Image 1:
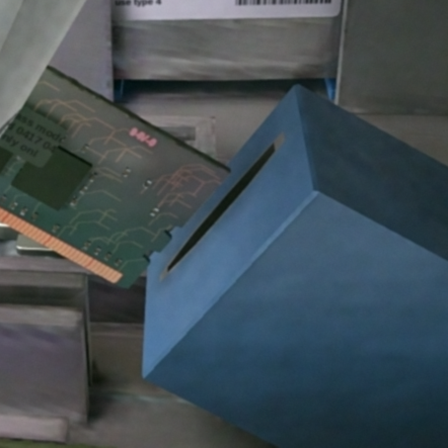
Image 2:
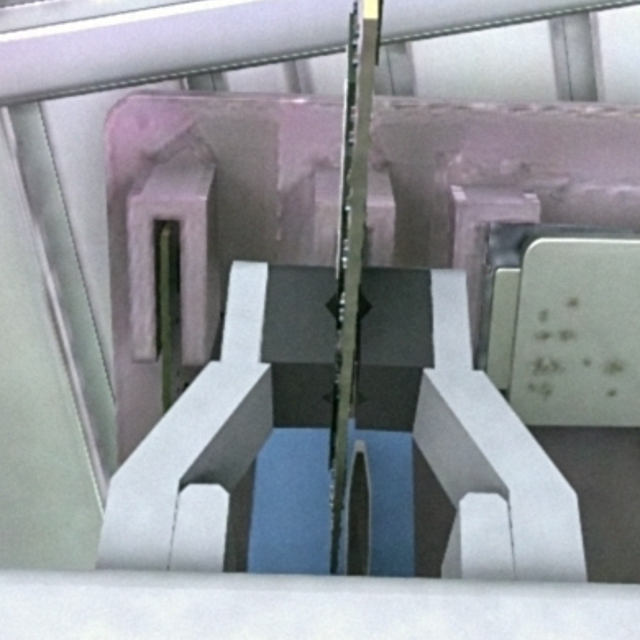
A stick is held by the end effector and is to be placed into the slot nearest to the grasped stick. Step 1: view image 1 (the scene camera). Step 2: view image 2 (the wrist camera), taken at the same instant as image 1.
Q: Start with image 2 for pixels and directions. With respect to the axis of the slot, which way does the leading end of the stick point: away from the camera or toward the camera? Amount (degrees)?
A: 1 degree away
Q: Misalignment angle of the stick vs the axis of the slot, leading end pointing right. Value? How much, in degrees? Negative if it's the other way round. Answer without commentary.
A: -1
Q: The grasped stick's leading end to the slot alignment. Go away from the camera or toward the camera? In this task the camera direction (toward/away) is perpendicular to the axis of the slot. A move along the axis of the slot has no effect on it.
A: Toward
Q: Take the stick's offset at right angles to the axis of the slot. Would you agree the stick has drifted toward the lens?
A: No
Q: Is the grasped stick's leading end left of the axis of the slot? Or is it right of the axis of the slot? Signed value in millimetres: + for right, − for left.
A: -5
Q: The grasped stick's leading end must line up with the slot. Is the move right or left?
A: Right
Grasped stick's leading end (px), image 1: x=176, y=232
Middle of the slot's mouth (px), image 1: x=218, y=212
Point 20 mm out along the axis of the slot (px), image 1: x=116, y=158
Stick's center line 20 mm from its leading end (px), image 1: x=74, y=176
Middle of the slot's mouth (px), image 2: x=358, y=528
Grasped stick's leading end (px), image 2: x=335, y=492
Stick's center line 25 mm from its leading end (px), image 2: x=339, y=432
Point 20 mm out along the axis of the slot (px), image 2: x=361, y=482
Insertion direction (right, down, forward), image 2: [-0.04, 0.66, 0.75]
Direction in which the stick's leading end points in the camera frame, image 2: [-0.05, 0.64, 0.76]
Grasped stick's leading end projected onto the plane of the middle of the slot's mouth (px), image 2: x=335, y=504
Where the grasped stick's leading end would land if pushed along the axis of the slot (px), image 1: x=202, y=246
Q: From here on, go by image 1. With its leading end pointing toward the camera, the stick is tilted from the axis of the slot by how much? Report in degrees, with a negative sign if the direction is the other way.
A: 0
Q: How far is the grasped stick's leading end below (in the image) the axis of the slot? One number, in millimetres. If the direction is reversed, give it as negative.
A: 6
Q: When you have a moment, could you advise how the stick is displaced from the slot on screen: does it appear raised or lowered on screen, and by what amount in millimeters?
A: Lowered, 6 mm
